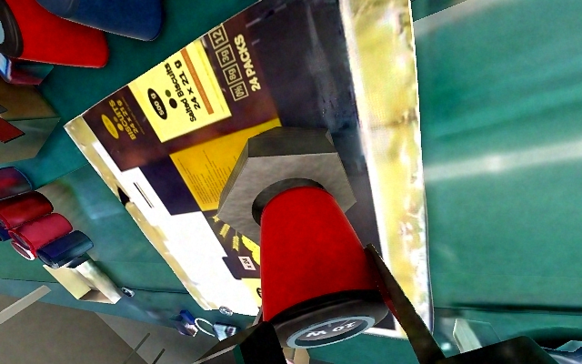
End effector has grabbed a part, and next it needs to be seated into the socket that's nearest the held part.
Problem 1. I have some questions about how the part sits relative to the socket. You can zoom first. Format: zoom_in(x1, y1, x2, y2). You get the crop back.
zoom_in(170, 100, 410, 340)
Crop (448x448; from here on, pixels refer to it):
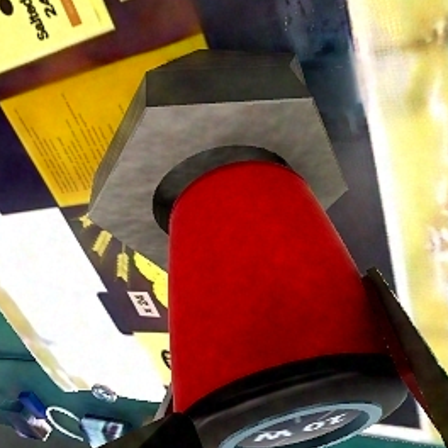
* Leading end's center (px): (242, 216)
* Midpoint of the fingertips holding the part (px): (285, 346)
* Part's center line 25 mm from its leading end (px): (253, 256)
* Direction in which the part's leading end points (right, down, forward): [-0.16, -0.59, 0.79]
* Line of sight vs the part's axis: 49 degrees
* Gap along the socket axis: 10.0 mm

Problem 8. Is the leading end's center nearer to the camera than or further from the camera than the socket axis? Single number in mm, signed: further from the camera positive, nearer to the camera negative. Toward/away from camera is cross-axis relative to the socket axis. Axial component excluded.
1.2

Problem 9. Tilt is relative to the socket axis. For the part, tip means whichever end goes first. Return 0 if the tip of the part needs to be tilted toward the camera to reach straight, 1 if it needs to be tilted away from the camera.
0

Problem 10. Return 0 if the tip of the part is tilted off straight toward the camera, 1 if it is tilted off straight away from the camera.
1

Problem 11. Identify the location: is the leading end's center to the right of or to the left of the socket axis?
Right
